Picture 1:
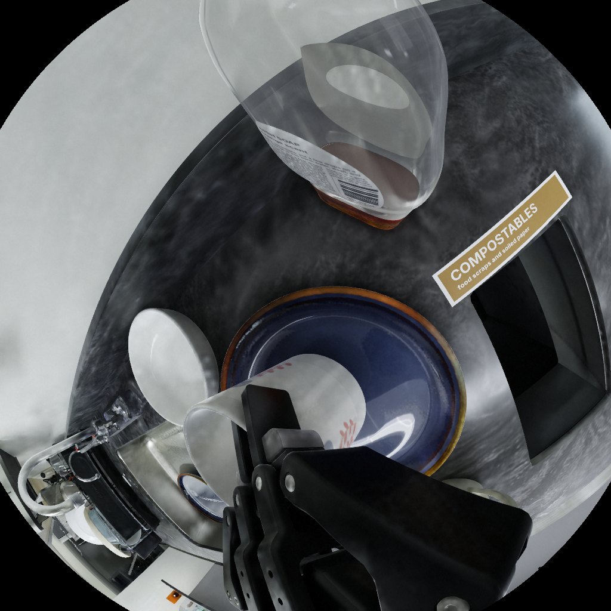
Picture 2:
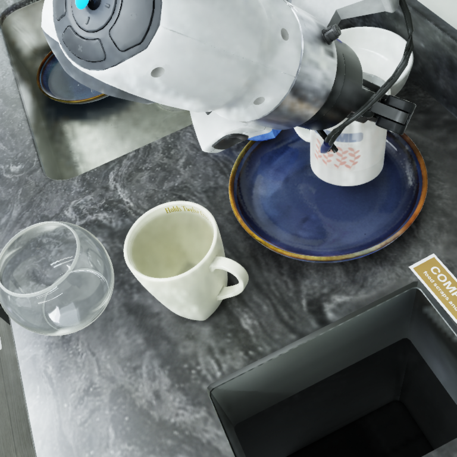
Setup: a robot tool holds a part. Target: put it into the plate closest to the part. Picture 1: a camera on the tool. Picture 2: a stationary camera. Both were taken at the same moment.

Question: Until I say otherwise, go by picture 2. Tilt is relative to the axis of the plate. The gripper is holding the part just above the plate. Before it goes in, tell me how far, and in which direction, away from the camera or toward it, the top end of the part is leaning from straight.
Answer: 10 degrees, away from the camera
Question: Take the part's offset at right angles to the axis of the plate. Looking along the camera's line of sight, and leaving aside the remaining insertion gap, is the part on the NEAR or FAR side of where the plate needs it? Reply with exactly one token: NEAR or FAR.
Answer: FAR
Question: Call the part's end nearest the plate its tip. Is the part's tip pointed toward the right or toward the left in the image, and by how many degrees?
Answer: Toward the left, 3°
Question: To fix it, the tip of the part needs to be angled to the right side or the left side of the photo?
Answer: It needs to be angled to the right side.
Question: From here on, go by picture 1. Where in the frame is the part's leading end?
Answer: (316, 402)
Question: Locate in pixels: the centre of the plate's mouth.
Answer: (333, 420)
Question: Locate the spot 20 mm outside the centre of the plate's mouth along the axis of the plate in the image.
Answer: (327, 433)
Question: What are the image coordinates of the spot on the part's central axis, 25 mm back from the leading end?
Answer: (300, 416)
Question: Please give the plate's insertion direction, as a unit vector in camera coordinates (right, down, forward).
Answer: [0.31, -0.13, 0.94]
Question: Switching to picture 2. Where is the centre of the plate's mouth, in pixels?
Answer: (324, 177)
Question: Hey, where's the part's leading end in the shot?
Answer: (346, 163)
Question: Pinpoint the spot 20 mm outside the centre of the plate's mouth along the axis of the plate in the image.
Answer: (324, 166)
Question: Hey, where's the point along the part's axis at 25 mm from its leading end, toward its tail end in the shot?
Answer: (347, 146)
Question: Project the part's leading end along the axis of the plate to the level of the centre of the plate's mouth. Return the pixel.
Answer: (346, 170)
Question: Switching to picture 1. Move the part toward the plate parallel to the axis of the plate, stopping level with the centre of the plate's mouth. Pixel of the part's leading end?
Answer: (320, 395)
